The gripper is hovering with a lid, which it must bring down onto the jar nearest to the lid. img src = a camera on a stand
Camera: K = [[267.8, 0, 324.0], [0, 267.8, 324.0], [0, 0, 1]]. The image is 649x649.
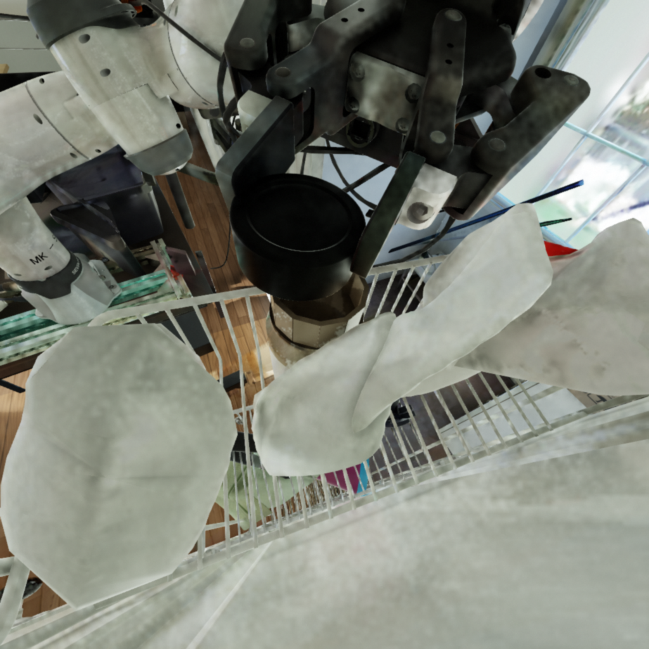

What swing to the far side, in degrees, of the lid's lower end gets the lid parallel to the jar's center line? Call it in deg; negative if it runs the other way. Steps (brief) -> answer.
If it were straight, the lid would be seen about 49° from end-on
It's seen about 44° from end-on
Its rear end leans 49 - 44 = 5° to the near side, so its lower end points to the far side
Answer: -5
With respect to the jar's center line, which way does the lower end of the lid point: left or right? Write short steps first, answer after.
Lower end at x=297, y=254
10 mm back along its center line: x=299, y=234
If it were straight, that would be at x=297, y=232
The difference has a component of 1.8 px right
At about 2.84 px/mm, that's 1.8 / 2.84 = 0.6 mm
Its rear end leans asin(0.6 / 10) = 3° that way, so its lower end points left
Answer: left
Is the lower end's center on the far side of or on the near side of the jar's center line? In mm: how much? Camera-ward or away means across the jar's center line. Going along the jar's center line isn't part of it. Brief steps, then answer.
Lower end at x=297, y=254, jar at x=320, y=284
Gap along the axis ≈ 6.7 mm
Pushed straight on, it lands at x=297, y=266
Its miss has a component of 15.5 px to the far side
Scale that way ≈ 1.82 px/mm
Offset = 15.5 / 1.82 = 8.5 mm
Answer: 8.5 mm to the far side
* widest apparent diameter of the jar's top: 100 px
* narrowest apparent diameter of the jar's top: 73 px
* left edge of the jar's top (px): x=269, y=280
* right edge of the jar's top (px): x=369, y=288
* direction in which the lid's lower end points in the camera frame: [-0.16, 0.49, 0.86]
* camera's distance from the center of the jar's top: 10.6 cm
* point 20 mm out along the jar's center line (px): x=325, y=243
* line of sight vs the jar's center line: 43 degrees
